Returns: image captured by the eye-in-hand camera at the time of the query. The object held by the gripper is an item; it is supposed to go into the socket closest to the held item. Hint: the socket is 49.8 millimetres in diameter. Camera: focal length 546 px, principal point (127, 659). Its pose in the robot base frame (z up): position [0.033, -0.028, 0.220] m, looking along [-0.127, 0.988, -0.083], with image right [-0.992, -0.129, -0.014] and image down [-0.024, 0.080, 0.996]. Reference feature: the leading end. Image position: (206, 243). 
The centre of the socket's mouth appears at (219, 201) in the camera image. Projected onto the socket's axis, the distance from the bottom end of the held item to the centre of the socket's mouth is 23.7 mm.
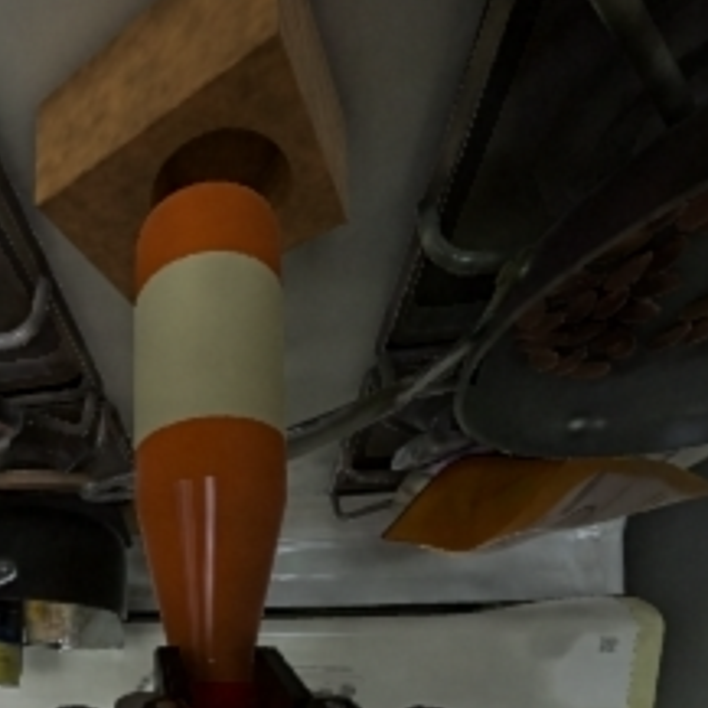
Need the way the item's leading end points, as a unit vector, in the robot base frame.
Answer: [0.01, 0.02, -1.00]
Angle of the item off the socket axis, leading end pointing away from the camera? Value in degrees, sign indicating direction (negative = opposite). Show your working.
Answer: If it were straight, the item would be seen about 48° from end-on
It's seen about 47° from end-on
Its rear end leans 48 - 47 = 1° closer to the camera, so its leading end points farther from the camera
Final answer: +1
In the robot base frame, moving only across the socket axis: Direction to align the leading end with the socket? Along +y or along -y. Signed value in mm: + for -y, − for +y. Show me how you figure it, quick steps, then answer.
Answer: Move right ≈ 4.6 mm, along [-0.96, -0.28, 0.00]
Move farther from the camera ≈ 9.3 mm, along [-0.28, 0.96, 0.00]
y: 4.6 × -0.28 + 9.3 × 0.96 = 7.6 mm
Final answer: -7.6
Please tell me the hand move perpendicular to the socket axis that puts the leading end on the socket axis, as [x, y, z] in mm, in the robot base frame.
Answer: [-7.0, 7.7, 0.0]
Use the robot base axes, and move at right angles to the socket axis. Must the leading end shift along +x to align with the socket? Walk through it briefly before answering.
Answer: Move right ≈ 4.6 mm, along [-0.96, -0.28, 0.00]
Move farther from the camera ≈ 9.3 mm, along [-0.28, 0.96, 0.00]
x: 4.6 × -0.96 + 9.3 × -0.28 = -7.0 mm
Final answer: No
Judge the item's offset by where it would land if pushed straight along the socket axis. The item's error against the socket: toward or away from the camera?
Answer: Toward
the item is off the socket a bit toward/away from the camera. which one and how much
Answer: toward, 9.3 mm
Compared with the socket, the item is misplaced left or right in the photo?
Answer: Left
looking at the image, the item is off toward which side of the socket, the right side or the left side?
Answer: the left side
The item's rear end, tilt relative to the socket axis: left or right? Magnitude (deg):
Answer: 1 degree right
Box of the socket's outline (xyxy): [150, 127, 292, 258]
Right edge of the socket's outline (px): (292, 192)
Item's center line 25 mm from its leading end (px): (207, 312)
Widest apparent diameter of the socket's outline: 149 px
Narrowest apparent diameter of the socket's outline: 123 px
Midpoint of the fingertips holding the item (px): (212, 675)
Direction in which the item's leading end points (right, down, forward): [0.00, -1.00, 0.10]
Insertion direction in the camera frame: [0.01, -1.00, 0.08]
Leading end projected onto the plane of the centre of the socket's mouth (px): (206, 178)
